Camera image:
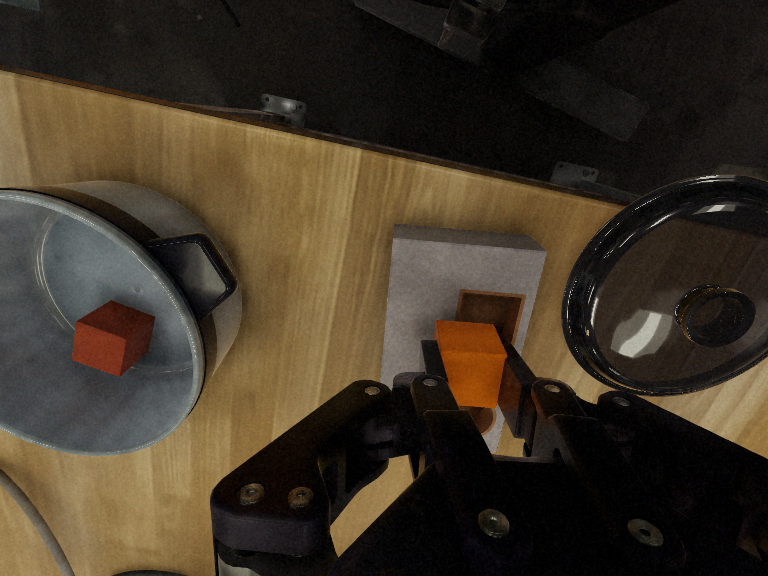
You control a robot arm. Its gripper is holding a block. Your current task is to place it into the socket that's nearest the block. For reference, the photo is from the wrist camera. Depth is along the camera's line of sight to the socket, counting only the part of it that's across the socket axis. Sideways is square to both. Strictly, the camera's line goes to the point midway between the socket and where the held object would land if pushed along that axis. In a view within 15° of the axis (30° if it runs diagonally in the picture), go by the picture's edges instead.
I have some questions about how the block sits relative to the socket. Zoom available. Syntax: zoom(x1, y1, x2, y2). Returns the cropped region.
zoom(360, 270, 550, 460)
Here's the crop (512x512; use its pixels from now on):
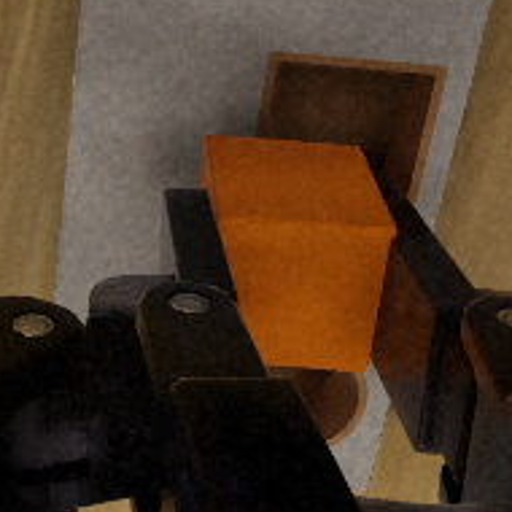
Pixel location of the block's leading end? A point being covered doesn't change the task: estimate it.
(271, 206)
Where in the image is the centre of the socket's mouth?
(342, 138)
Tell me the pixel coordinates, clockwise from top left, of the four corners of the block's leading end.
(205, 132), (360, 144), (335, 276), (188, 265)
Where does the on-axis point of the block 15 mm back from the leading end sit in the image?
(284, 255)
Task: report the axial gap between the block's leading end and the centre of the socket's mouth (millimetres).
9.7 mm
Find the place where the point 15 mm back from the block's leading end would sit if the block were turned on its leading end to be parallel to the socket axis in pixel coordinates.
(284, 256)
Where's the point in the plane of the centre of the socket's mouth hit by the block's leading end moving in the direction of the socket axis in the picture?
(264, 178)
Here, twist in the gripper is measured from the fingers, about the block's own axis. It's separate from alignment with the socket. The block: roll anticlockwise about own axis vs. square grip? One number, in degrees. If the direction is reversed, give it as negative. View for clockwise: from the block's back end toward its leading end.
-2
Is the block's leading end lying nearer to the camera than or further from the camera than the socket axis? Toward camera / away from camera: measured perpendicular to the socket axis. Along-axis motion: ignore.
Further
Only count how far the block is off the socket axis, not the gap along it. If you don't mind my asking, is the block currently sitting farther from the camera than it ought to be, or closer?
farther
